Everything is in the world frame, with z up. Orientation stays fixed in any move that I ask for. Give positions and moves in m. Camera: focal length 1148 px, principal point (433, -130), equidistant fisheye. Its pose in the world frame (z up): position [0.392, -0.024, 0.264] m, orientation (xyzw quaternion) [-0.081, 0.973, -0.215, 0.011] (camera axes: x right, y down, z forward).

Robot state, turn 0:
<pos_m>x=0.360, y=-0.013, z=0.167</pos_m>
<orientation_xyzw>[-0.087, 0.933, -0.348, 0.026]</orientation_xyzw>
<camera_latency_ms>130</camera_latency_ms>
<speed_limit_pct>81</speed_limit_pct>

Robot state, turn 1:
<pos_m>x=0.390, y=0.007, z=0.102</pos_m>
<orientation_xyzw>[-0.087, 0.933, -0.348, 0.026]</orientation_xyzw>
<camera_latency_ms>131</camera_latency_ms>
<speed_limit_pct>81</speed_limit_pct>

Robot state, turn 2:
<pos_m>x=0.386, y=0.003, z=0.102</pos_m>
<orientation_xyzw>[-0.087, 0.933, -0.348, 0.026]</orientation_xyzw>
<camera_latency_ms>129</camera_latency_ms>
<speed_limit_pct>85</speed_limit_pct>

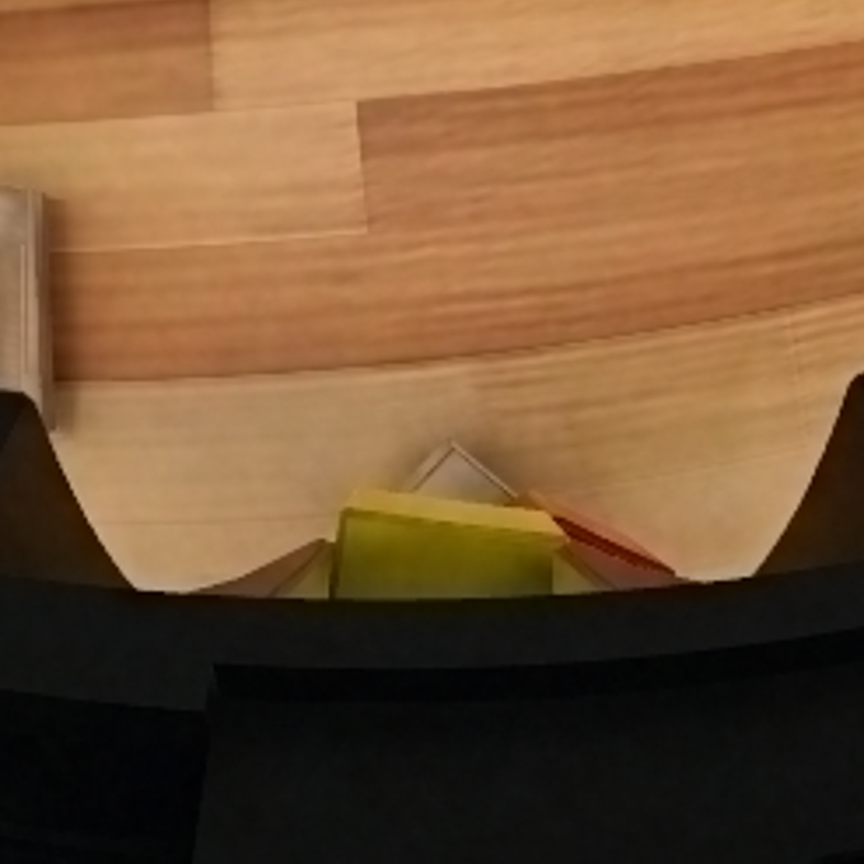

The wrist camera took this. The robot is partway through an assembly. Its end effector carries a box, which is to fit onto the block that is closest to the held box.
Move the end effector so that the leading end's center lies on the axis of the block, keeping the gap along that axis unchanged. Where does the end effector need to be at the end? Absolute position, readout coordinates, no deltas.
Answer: x=0.367, y=0.010, z=0.102
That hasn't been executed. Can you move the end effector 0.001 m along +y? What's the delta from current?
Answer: x=0.000, y=0.001, z=0.000
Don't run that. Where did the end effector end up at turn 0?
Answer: x=0.360, y=-0.013, z=0.167
